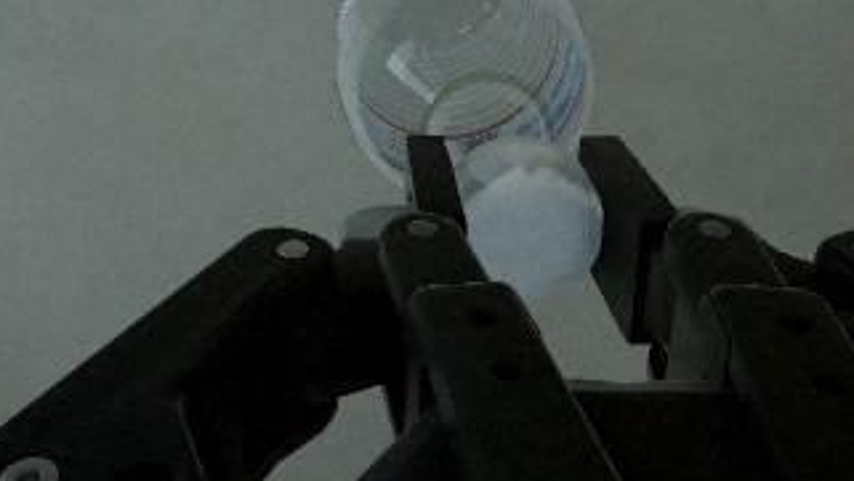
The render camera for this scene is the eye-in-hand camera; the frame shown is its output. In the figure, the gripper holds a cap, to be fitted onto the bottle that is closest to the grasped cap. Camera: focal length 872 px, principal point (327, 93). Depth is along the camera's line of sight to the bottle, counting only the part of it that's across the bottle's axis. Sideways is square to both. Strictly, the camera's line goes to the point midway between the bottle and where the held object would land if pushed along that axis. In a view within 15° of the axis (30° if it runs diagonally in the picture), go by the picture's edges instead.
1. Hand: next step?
Move the cap 6.7 mm toward the viewer. Then guide it straight on.
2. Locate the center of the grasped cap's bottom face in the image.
(514, 205)
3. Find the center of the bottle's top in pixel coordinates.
(493, 156)
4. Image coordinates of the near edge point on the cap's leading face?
(489, 140)
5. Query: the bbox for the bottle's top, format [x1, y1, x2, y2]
[435, 101, 551, 208]
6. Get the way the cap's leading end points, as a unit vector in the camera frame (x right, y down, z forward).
[0.02, -0.33, 0.94]
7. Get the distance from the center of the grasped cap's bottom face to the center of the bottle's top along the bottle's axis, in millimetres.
9.3
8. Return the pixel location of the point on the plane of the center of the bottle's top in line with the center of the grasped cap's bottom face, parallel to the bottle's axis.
(506, 184)
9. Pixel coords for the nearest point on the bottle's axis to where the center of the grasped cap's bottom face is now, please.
(500, 175)
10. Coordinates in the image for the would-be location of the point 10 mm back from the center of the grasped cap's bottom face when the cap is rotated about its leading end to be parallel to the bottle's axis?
(524, 231)
